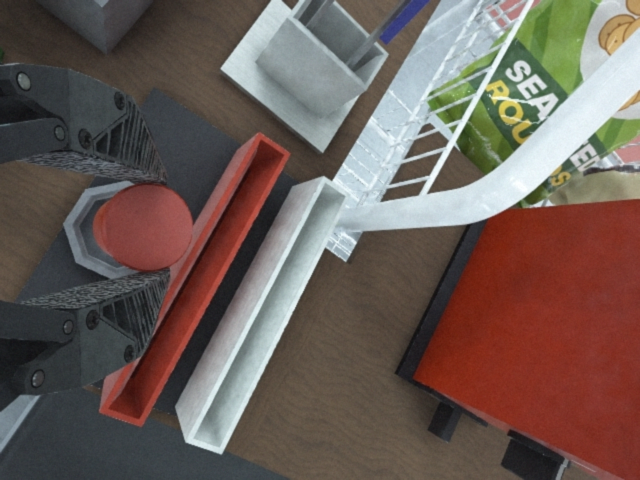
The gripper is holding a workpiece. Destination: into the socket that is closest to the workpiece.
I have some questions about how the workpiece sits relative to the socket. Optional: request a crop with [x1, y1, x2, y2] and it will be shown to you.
[40, 150, 220, 330]
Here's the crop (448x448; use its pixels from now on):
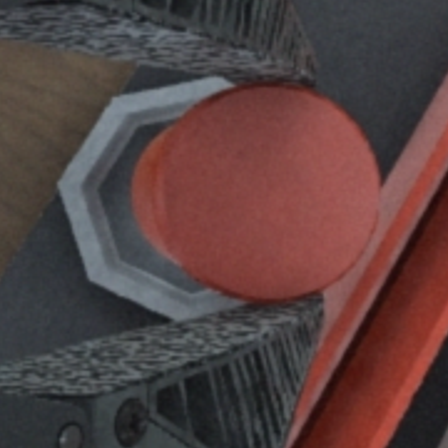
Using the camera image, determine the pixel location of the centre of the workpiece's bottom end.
(217, 193)
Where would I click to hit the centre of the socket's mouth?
(203, 199)
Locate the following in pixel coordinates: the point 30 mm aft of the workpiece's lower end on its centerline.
(270, 193)
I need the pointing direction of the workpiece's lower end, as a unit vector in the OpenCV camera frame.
[-0.66, -0.02, 0.75]
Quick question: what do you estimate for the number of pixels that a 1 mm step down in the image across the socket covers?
4.3
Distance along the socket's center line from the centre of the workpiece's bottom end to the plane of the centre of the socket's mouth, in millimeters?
Can't tell exactly when looking along the axis: probably 16 to 44 mm. A look from the side would settle it.
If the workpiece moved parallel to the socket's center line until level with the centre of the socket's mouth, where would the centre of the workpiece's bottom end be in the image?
(217, 198)
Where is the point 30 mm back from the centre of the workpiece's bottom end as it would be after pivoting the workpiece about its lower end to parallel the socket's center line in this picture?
(218, 189)
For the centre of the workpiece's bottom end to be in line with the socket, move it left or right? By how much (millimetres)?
Left, 3.0 mm
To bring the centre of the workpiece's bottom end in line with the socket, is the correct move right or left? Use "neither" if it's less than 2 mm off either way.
Left
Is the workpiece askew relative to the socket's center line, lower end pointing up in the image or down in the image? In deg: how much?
Up, 1 deg
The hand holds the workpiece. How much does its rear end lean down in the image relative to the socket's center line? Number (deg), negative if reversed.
1
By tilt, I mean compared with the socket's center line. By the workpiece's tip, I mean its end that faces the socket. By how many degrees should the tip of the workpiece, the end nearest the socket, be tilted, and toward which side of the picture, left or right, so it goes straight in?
17° to the right
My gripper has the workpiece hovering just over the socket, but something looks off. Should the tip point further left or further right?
Further right.
